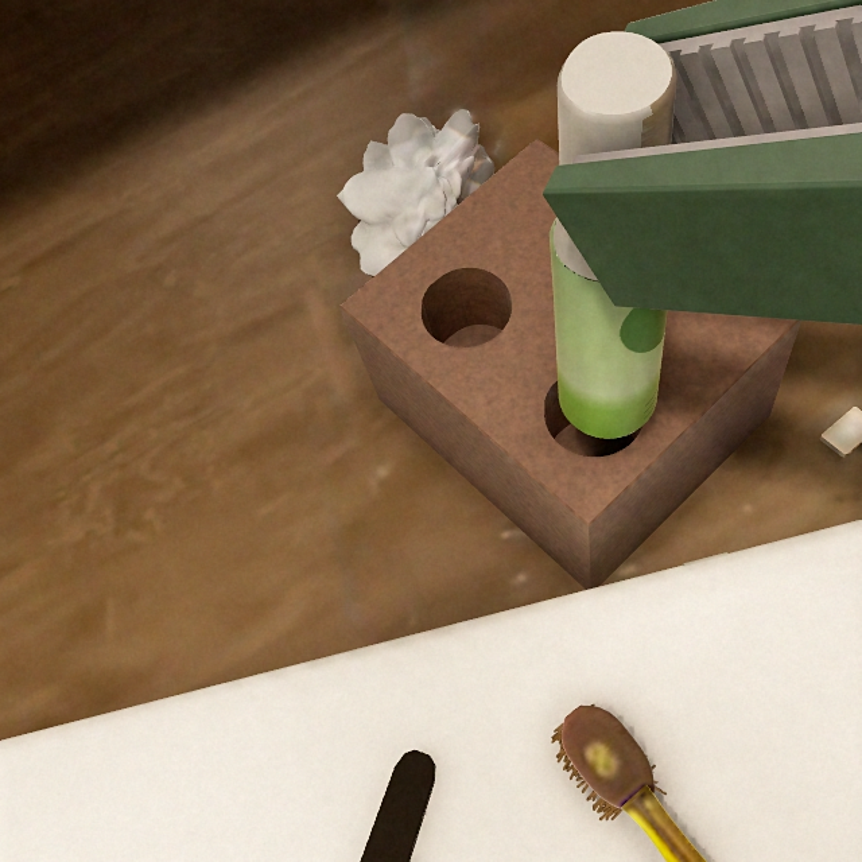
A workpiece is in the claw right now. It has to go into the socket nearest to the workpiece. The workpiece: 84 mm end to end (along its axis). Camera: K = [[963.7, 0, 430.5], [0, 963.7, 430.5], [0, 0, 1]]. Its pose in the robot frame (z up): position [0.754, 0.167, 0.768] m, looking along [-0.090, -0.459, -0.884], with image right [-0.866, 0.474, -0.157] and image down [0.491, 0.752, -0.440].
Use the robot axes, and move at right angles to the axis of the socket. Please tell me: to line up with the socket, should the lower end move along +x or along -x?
+x
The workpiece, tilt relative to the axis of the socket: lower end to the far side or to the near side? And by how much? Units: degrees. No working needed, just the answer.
Far side, 1°
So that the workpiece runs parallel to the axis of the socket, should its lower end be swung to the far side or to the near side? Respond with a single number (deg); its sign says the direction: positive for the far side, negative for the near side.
-1
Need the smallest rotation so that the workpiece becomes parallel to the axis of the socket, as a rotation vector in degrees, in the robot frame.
[1, 0, 0]
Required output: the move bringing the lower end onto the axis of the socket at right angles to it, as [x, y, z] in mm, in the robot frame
[1.7, -2.3, 0.0]
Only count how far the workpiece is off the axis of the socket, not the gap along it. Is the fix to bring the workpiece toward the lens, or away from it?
Away from the lens, 1 mm.
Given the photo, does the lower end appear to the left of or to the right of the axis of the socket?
Right
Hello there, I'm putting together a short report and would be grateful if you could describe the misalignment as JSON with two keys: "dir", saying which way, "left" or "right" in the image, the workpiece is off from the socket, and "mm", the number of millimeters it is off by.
{"dir": "right", "mm": 3}
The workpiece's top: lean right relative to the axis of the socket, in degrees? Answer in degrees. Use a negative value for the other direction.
1
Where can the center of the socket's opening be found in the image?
(593, 410)
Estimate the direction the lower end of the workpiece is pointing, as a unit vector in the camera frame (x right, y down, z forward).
[0.15, 0.43, 0.89]
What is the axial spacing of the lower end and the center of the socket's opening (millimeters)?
7 mm
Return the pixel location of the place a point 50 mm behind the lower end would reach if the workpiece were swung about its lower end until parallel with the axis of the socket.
(608, 245)
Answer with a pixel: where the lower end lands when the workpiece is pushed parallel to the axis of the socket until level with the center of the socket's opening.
(607, 414)
